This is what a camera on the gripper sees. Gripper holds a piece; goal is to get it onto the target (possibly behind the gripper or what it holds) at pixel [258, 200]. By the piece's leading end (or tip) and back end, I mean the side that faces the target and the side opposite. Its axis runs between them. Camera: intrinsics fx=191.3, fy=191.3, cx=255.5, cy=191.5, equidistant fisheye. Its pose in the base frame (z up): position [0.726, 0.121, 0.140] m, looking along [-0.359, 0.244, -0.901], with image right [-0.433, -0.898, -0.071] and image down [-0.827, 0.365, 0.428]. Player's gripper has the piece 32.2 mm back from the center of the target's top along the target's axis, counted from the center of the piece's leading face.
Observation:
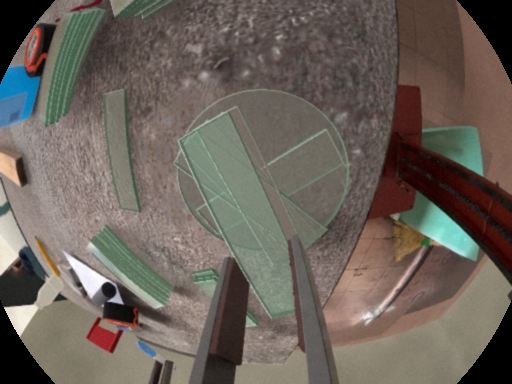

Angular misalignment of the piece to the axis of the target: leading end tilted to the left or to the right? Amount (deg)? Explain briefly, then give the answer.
Leading end at (254, 233)
10 mm back along its center line: (250, 242)
If it were straight, that would be at (252, 246)
The difference has a component of 2.3 px to the left
At about 2.1 px/mm, that's 2.3 / 2.1 = 1.1 mm
Its back end leans asin(1.1 / 10) = 6° that way, so its leading end points to the right
Final answer: 6 degrees right
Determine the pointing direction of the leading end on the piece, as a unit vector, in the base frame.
[-0.23, 0.02, -0.97]
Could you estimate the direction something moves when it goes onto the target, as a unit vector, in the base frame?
[0.00, 0.00, -1.00]
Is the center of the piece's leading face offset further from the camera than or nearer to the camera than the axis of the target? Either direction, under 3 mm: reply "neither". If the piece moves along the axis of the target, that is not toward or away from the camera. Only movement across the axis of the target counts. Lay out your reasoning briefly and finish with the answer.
Leading end at (254, 233), target at (258, 200)
Gap along the axis ≈ 32.2 mm
Pushed straight on, it lands at (257, 203)
Its miss has a component of 3.2 px further from the camera
Scale that way ≈ 1.32 px/mm
Offset = 3.2 / 1.32 = 2.4 mm
Final answer: neither
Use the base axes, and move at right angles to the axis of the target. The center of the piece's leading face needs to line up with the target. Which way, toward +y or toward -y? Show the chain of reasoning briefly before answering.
Move to the right ≈ -0.1 mm, along [-0.53, -0.85, 0.00]
Move further from the camera ≈ -2.4 mm, along [-0.85, 0.53, 0.00]
y: -0.1 × -0.85 + -2.4 × 0.53 = -1.2 mm
Final answer: -y
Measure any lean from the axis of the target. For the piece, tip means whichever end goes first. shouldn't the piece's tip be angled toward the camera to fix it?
yes
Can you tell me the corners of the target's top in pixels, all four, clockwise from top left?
(193, 128), (236, 105), (306, 254), (273, 265)
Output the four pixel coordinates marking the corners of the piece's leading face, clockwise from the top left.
(181, 140), (229, 112), (314, 303), (271, 313)
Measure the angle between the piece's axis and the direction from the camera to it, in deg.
27
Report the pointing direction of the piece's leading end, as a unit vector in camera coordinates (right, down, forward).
[0.15, -0.22, 0.96]
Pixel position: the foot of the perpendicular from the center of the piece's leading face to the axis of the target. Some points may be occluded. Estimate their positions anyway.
(254, 230)
